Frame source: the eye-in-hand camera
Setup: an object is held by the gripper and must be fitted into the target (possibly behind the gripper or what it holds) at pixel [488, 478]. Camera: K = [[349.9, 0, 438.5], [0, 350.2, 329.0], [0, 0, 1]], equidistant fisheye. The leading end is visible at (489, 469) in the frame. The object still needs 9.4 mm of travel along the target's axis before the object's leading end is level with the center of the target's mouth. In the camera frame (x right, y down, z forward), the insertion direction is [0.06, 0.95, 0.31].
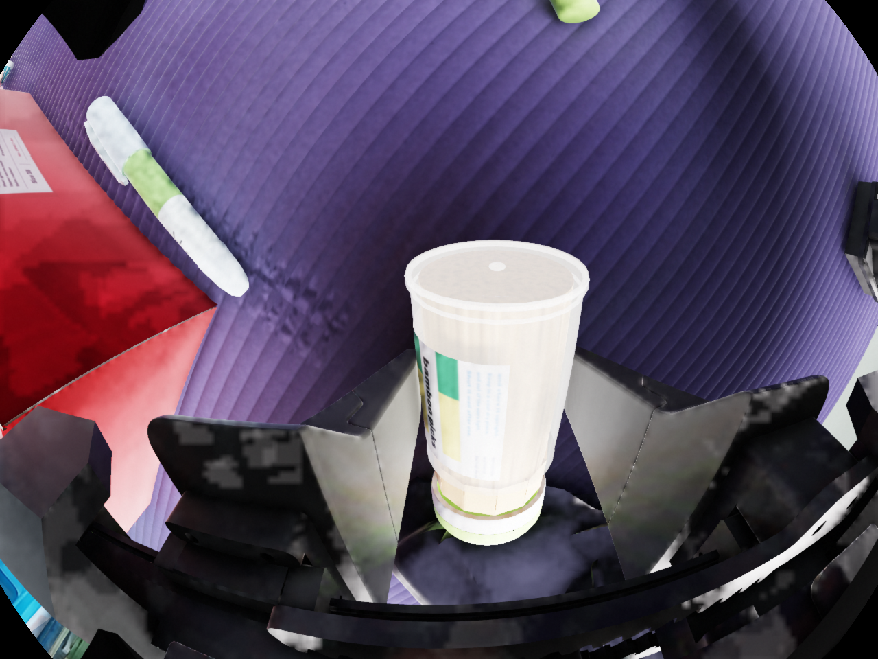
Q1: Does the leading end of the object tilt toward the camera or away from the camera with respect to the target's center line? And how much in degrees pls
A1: away, 12°
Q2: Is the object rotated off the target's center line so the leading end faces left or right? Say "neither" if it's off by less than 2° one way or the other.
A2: neither
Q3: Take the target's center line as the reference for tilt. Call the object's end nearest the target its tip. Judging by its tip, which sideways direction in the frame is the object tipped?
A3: Left
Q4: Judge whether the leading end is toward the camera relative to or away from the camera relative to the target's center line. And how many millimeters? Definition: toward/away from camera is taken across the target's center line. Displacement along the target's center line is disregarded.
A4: toward, 5.3 mm
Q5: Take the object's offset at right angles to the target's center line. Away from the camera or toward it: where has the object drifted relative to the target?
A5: Toward it
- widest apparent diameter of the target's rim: 103 px
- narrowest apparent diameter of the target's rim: 67 px
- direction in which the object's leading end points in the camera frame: [0.06, 0.87, 0.50]
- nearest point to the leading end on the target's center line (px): (489, 460)
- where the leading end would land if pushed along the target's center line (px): (488, 487)
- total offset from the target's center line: 5.3 mm
